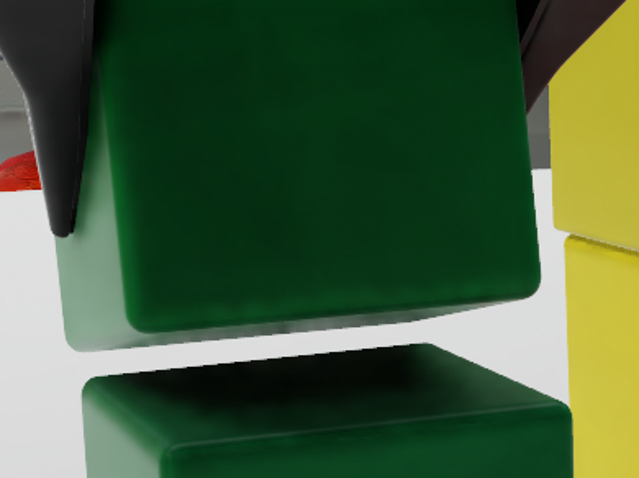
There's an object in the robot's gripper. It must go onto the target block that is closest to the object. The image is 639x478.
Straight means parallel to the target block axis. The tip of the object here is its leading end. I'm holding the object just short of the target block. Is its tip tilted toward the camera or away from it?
Toward the camera.

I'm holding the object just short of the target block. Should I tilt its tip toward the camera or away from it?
Away from the camera.

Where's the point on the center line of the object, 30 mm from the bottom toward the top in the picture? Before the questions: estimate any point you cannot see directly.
[267, 87]

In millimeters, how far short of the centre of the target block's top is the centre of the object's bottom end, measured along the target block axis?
6.5 mm

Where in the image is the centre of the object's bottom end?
[292, 327]

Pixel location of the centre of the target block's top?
[312, 385]

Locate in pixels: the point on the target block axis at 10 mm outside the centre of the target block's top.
[307, 305]

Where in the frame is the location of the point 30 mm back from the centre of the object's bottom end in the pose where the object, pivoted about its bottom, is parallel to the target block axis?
[278, 84]

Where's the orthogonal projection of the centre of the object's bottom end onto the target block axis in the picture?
[309, 333]

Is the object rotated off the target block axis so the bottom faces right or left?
right

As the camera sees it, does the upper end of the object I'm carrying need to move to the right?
Yes

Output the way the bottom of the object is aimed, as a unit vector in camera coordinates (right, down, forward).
[0.10, 0.99, 0.03]

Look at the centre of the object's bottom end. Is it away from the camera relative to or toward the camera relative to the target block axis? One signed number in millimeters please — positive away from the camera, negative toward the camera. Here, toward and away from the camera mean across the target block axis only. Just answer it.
5.1

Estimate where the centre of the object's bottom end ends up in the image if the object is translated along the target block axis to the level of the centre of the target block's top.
[295, 378]
